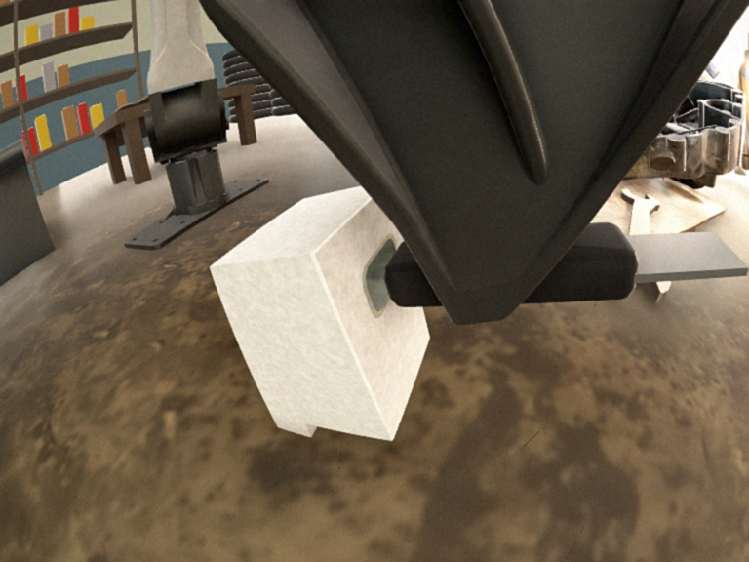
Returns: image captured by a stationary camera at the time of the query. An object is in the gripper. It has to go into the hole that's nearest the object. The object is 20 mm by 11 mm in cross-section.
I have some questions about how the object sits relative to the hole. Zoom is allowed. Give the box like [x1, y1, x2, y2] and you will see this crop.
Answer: [290, 30, 700, 440]
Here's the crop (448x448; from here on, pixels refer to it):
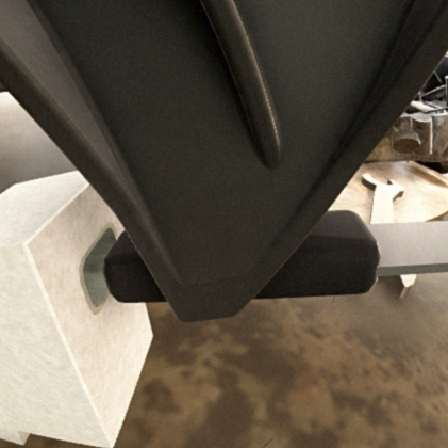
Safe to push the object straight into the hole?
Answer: Yes. It's lined up and straight, so slide it straight in.
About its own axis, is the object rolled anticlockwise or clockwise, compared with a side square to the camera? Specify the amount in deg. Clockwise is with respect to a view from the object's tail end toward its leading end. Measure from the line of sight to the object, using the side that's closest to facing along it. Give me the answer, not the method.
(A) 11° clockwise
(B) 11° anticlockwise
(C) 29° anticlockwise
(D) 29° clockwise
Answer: C
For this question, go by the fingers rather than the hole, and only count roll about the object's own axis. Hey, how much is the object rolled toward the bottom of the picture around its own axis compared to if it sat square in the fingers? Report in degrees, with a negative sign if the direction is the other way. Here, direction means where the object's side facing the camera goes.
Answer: -6
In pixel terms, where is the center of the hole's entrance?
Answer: (104, 265)
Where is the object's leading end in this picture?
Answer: (114, 263)
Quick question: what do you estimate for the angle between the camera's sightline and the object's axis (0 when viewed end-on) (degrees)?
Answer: 67°
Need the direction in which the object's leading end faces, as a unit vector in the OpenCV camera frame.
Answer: [-0.90, 0.05, 0.44]
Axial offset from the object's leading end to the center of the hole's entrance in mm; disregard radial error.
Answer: 2.9 mm
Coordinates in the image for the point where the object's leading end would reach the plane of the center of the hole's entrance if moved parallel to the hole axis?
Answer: (103, 263)
